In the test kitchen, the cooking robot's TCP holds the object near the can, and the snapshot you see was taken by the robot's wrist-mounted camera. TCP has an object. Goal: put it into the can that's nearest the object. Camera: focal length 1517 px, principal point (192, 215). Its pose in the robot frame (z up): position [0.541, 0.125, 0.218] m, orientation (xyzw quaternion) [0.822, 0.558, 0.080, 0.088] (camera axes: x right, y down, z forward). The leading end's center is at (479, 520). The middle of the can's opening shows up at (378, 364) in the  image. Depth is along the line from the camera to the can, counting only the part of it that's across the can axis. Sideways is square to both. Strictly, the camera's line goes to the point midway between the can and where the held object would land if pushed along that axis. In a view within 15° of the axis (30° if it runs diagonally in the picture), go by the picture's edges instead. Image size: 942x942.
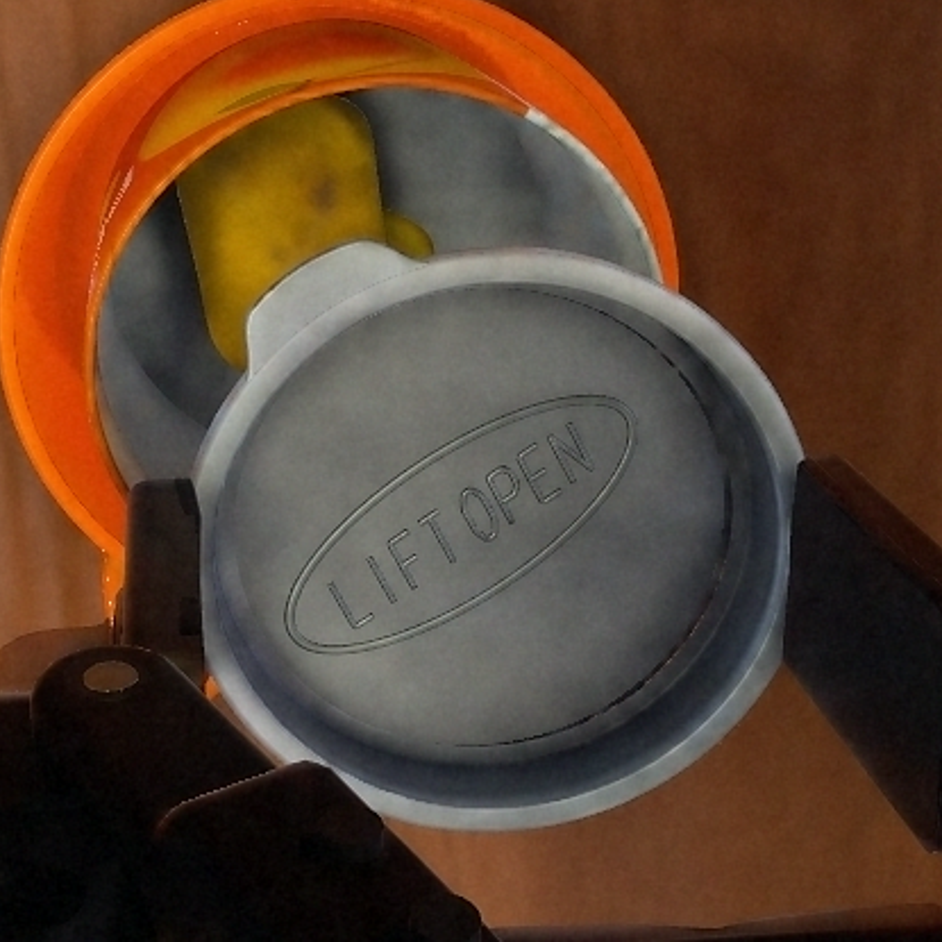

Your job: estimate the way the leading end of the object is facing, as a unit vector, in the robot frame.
[0.01, 0.01, -1.00]
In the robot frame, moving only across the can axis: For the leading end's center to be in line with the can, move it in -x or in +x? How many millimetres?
-x, 20.5 mm
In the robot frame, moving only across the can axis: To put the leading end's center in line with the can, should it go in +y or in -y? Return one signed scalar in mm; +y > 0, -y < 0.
-4.2
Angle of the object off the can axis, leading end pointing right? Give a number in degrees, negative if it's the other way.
0.8
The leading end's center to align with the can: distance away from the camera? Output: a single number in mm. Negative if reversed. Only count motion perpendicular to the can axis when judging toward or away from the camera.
-20.8
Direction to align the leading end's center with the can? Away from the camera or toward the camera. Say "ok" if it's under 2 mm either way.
toward
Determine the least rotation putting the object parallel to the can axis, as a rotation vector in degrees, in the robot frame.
[-1, 1, 0]
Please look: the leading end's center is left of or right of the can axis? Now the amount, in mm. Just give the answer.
right, 2.4 mm
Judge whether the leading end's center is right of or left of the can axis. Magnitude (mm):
right, 2.4 mm
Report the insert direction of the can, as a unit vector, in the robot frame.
[0.00, 0.00, -1.00]
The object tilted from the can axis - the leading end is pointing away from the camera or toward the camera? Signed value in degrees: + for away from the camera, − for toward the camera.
0.6
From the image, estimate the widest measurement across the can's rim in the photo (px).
569 px
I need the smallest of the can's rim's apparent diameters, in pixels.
527 px
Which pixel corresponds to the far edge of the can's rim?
(492, 596)
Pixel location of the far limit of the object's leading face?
(585, 738)
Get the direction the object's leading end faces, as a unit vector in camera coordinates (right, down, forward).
[-0.02, -0.23, 0.97]
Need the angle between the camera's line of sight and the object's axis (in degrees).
27.1°
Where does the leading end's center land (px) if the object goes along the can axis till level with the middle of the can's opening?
(475, 512)
